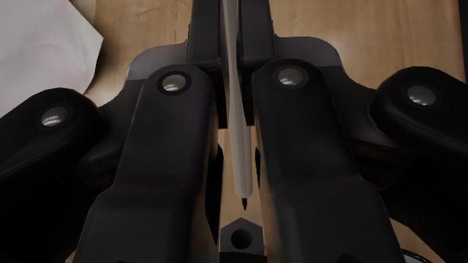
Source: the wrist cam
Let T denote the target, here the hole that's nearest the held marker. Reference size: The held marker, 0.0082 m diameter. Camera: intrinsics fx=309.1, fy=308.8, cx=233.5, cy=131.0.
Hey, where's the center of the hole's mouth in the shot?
(241, 238)

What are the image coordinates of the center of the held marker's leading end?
(245, 210)

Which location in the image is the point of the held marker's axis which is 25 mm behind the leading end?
(243, 178)

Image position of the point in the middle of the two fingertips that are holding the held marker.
(231, 3)

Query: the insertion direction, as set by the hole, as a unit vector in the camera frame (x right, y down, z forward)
[0.08, 0.73, 0.68]

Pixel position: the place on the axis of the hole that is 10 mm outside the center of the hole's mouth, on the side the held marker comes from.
(240, 230)

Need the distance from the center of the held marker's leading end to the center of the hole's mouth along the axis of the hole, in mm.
33 mm

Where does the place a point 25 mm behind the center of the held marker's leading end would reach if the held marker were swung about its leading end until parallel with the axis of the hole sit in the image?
(242, 178)

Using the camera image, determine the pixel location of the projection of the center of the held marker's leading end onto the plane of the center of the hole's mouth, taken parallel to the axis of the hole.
(248, 241)

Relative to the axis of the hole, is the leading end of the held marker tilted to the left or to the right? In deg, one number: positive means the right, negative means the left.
-1

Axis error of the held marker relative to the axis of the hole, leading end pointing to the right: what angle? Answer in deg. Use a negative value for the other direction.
-1

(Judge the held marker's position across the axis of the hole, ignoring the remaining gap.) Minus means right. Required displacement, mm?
4 mm

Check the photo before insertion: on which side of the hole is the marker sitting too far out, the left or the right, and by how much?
The right, 4 mm

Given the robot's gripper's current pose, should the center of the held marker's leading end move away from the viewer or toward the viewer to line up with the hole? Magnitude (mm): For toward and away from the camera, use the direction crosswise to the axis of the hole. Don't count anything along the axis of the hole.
Away, 2 mm
